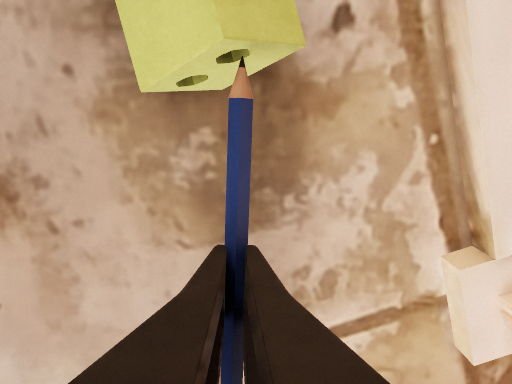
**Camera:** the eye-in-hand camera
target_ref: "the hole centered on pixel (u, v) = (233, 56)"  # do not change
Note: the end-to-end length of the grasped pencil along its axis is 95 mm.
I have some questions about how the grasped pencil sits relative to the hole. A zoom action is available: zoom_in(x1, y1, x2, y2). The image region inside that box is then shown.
zoom_in(150, 0, 360, 210)
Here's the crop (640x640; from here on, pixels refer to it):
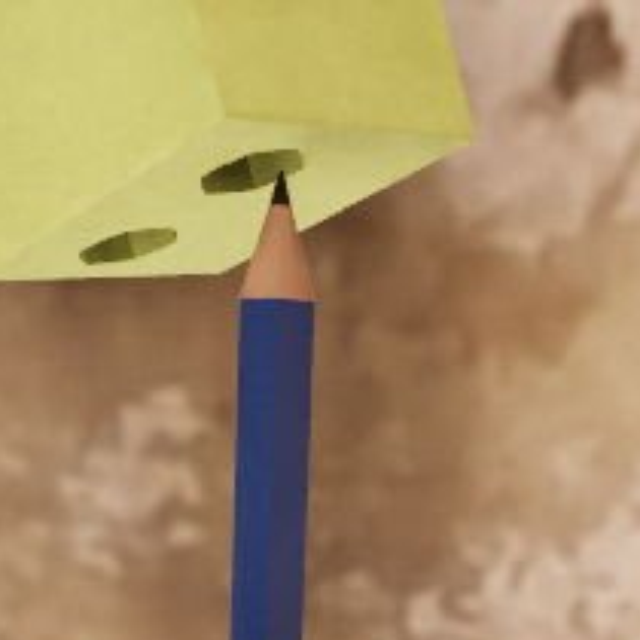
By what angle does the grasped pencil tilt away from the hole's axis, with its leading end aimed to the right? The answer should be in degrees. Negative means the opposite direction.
+18
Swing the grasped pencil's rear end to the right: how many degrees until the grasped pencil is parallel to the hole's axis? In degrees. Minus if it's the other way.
+18
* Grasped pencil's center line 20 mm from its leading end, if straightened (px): (342, 396)
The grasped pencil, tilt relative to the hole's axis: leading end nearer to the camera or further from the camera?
Nearer
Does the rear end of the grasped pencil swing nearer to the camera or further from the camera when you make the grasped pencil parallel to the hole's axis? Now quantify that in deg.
6° nearer
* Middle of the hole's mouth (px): (254, 172)
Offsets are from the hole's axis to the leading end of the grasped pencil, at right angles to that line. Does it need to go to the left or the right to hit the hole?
left
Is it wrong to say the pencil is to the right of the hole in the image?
No
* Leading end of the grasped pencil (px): (281, 171)
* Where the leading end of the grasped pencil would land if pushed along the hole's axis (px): (273, 141)
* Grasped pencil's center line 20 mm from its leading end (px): (273, 405)
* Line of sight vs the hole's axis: 74°
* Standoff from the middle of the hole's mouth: 2.6 mm
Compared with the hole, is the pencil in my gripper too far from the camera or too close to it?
It's too close to the camera.
